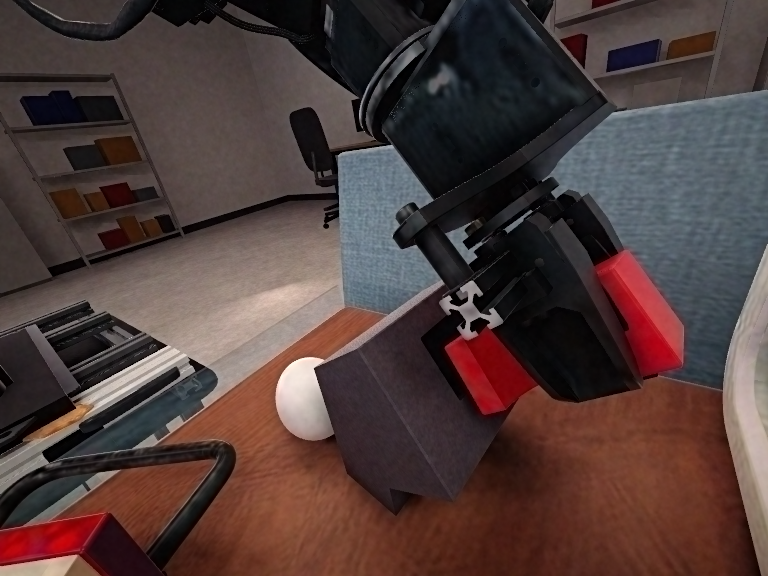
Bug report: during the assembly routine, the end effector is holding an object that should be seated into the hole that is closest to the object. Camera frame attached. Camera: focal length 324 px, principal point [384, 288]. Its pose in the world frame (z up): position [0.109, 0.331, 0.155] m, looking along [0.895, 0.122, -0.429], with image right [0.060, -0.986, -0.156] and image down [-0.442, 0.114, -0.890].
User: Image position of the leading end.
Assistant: [480, 365]
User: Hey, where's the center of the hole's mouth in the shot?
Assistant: [459, 349]
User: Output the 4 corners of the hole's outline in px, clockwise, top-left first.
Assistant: [419, 338], [459, 304], [494, 358], [460, 401]
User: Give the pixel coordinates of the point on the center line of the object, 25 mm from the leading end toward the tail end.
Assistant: [536, 343]
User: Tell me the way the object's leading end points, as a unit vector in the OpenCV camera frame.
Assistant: [-0.57, 0.46, 0.69]
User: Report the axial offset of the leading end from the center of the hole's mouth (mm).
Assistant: 5.7
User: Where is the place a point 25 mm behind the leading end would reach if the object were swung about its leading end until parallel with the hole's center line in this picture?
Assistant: [537, 352]
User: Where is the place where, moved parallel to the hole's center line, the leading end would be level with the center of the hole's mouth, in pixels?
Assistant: [469, 367]
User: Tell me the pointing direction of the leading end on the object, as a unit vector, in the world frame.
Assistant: [0.38, 0.70, -0.61]
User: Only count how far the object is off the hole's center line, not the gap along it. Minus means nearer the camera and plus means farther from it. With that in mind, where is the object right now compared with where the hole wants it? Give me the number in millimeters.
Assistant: +2.4 mm
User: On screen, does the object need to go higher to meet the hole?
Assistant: Yes
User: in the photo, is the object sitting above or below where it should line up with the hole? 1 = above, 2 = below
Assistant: 2
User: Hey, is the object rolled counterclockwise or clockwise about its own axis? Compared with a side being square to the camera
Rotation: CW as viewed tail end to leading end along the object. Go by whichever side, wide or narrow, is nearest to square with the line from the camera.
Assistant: Counterclockwise
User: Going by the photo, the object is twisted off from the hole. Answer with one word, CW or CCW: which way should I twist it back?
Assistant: CCW
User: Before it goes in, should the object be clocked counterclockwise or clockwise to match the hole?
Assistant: counterclockwise
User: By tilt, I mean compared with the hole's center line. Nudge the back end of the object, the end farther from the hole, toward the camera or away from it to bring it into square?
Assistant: Toward the camera
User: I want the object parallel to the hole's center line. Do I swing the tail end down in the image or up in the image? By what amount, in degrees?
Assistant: 6° down
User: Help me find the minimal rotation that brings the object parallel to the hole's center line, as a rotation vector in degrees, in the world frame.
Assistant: [1, -5, -6]
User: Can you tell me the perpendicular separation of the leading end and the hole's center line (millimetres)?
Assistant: 8.3
